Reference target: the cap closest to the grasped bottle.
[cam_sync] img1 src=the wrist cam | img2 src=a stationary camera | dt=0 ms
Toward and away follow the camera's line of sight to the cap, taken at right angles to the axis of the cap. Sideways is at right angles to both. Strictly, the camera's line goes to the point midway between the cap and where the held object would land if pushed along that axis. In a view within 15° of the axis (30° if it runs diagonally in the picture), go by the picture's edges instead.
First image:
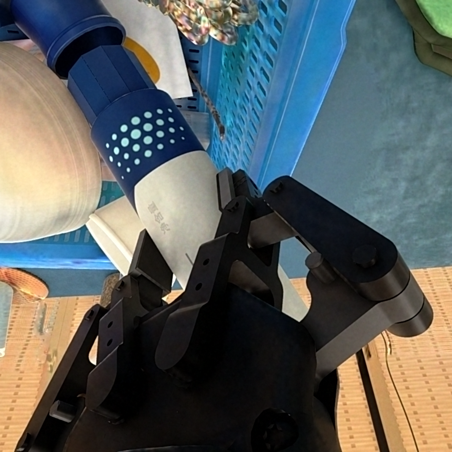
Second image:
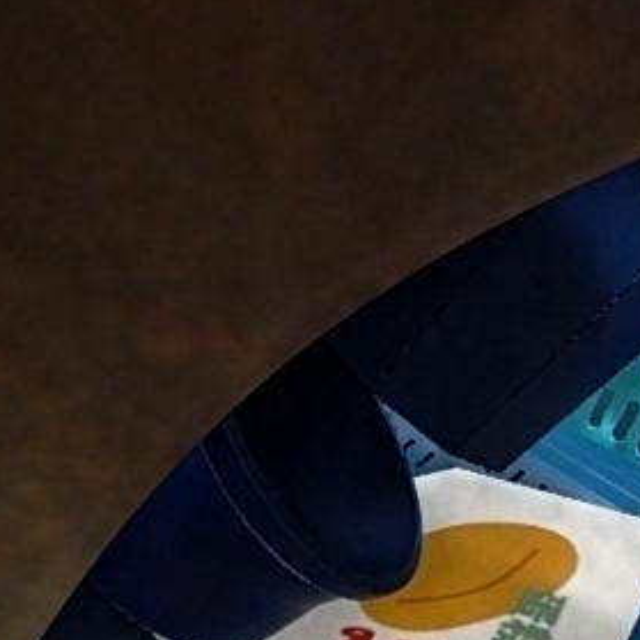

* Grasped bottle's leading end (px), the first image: [104, 75]
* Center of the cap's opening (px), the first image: [90, 53]
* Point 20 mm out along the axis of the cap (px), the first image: [112, 85]
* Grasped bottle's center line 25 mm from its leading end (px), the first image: [127, 112]
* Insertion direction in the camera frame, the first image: [-0.55, -0.81, -0.22]
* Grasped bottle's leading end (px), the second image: [406, 344]
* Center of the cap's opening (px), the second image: [339, 440]
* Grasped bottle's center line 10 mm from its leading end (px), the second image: [462, 278]
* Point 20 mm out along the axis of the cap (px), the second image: [460, 372]
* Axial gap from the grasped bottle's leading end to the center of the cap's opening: 15.4 mm
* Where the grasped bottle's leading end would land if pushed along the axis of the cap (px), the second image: [315, 401]
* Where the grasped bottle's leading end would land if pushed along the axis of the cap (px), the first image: [86, 49]
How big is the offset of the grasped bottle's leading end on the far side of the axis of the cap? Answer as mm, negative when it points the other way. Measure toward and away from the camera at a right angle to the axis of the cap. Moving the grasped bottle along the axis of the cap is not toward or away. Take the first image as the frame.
-6.2
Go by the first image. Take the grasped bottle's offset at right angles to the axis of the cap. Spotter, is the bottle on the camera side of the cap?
Yes
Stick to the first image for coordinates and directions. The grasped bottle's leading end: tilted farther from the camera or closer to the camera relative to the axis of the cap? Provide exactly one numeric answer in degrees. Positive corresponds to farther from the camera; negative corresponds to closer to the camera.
17
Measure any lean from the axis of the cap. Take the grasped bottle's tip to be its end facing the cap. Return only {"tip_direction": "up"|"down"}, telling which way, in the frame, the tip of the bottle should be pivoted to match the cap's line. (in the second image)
{"tip_direction": "up"}
